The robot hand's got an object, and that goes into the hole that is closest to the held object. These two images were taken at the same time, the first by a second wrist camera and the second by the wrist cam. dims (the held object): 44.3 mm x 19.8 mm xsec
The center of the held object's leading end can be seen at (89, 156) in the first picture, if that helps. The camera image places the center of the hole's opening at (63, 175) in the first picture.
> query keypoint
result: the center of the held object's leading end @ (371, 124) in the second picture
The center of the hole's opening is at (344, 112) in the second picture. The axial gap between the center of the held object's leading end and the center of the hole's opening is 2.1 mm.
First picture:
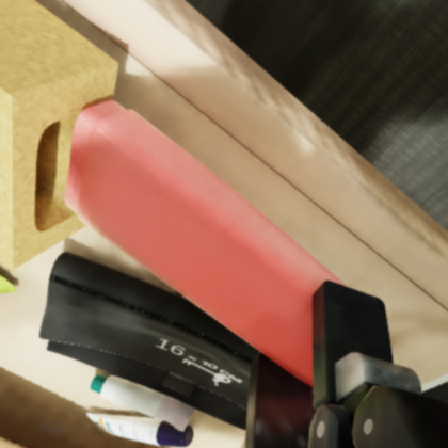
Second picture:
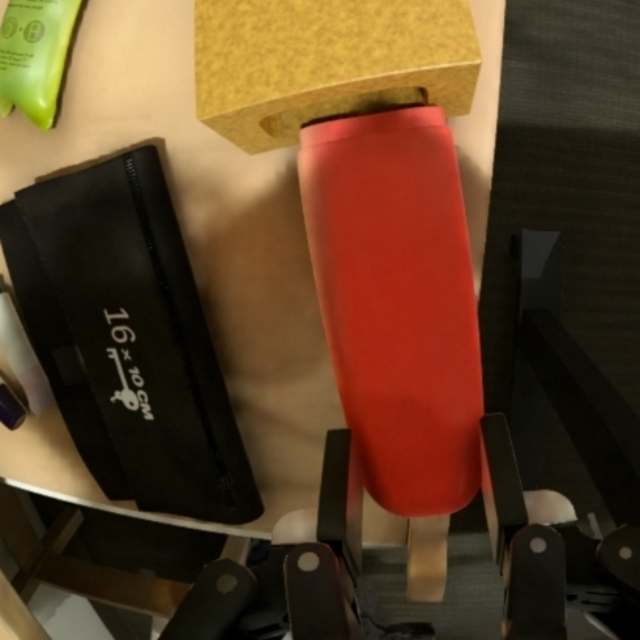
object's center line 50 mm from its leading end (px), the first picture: (208, 247)
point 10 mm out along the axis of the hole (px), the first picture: (87, 194)
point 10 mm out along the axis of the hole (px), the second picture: (349, 145)
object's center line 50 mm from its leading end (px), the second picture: (396, 293)
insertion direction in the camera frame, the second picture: [-0.15, -0.98, -0.12]
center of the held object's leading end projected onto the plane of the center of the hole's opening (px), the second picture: (370, 118)
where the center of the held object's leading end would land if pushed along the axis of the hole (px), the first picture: (84, 152)
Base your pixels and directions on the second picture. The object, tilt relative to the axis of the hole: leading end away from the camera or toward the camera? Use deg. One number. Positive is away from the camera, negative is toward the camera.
0
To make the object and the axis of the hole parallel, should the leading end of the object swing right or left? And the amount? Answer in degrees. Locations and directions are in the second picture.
0 deg
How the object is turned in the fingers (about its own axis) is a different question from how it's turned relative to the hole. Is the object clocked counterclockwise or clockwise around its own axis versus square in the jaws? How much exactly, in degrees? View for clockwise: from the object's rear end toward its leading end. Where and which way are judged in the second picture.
counterclockwise, 1 deg
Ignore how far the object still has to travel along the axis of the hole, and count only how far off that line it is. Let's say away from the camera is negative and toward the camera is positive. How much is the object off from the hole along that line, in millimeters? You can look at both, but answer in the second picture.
-7.6 mm
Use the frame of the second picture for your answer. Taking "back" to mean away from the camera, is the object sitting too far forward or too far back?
too far back
